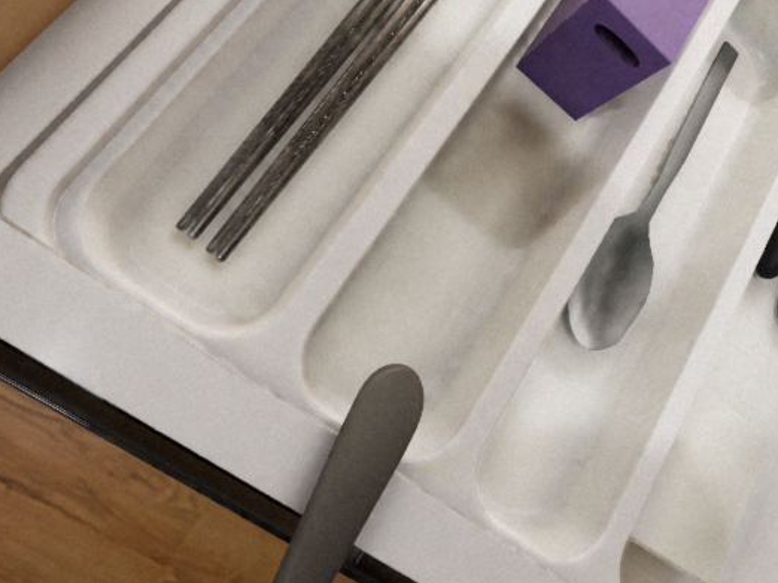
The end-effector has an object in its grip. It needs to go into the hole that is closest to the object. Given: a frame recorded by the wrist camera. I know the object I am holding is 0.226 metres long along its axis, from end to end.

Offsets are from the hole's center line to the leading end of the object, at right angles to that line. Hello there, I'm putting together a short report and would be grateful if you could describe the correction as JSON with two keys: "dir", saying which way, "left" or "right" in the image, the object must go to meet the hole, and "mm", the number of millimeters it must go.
{"dir": "right", "mm": 1.4}
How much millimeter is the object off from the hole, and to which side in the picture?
1.4 mm to the left
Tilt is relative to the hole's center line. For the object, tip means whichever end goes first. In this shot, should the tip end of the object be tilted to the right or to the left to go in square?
It should be tilted to the right.
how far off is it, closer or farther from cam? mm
farther, 3.9 mm
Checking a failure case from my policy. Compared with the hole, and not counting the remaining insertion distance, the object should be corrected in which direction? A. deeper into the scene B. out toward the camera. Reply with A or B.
B
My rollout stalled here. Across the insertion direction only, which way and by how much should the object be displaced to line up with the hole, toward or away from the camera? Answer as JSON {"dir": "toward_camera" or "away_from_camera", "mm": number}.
{"dir": "toward_camera", "mm": 3.9}
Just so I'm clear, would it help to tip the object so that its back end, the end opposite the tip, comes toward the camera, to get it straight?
No
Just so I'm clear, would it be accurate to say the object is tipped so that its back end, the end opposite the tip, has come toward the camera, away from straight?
Yes
